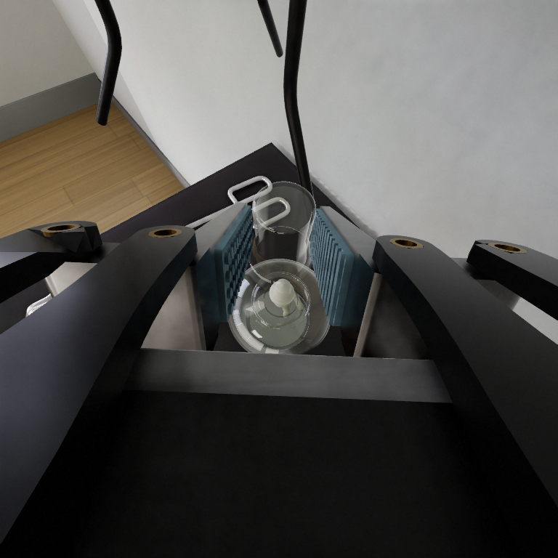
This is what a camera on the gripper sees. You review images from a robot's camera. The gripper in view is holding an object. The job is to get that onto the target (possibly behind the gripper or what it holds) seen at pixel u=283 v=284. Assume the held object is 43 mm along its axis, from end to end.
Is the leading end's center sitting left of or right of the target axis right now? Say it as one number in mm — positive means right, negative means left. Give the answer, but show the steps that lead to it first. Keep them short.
Leading end at (281, 254), target at (283, 284)
Gap along the axis ≈ 31.3 mm
Pushed straight on, it lands at (279, 275)
Its miss has a component of 5.1 px left
Scale that way ≈ 1.54 px/mm
Offset = 5.1 / 1.54 = 3.3 mm
Final answer: -3.3

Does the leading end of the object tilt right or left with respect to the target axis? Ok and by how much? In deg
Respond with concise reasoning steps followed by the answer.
Leading end at (281, 254)
30 mm back along its center line: (283, 221)
If it were straight, that would be at (284, 221)
The difference has a component of 1.1 px left
At about 2.42 px/mm, that's 1.1 / 2.42 = 0.5 mm
Its top leans asin(0.5 / 30) = 1° that way, so its leading end points right
Final answer: right, 1°

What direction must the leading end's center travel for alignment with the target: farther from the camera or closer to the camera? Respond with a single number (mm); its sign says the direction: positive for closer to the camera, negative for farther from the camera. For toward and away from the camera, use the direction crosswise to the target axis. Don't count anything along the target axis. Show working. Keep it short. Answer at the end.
Leading end at (281, 254), target at (283, 284)
Gap along the axis ≈ 31.3 mm
Pushed straight on, it lands at (279, 275)
Its miss has a component of 8.4 px farther from the camera
Scale that way ≈ 1.44 px/mm
Offset = 8.4 / 1.44 = 5.8 mm
Final answer: 5.8
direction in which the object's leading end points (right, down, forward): [-0.02, 0.36, 0.93]
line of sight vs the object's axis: 27°
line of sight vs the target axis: 19°
